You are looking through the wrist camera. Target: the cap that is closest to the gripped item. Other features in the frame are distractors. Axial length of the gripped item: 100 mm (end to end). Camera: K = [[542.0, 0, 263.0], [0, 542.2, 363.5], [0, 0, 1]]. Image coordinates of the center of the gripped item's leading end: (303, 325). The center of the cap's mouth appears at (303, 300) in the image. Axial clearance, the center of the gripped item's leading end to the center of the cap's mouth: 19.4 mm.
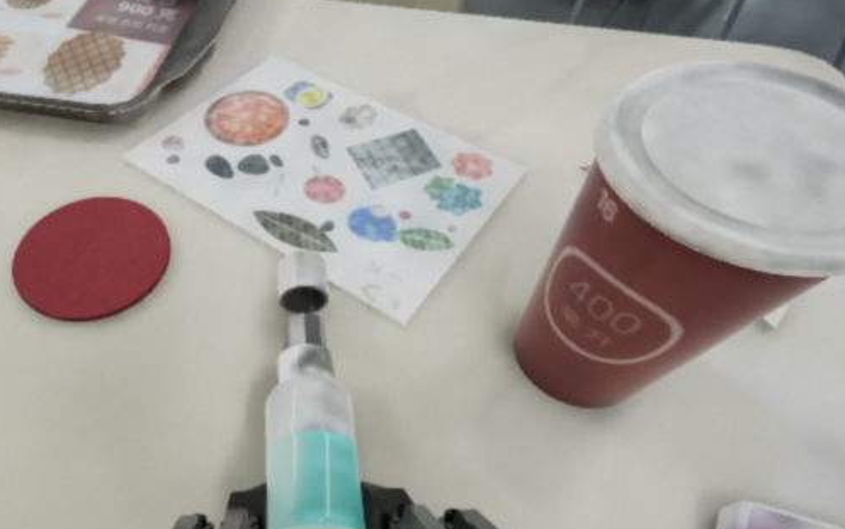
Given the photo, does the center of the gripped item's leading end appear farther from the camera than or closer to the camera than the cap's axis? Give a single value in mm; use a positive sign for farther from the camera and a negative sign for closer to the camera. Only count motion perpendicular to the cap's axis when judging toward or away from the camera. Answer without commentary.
-7
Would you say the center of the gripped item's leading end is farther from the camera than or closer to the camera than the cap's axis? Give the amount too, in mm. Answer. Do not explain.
Closer, 7 mm
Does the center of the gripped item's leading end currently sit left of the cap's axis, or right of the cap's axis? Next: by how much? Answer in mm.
Left, 1 mm
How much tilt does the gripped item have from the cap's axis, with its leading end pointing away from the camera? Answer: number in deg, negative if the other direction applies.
5
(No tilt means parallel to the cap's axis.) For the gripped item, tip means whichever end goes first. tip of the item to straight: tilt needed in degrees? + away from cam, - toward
-5°
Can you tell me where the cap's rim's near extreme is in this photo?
(303, 287)
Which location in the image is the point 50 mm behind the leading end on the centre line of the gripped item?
(309, 418)
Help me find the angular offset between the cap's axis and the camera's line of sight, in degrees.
54°
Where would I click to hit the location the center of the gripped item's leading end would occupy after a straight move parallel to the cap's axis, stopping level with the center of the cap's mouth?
(301, 292)
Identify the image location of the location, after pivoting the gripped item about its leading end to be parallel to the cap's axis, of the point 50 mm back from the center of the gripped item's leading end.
(308, 423)
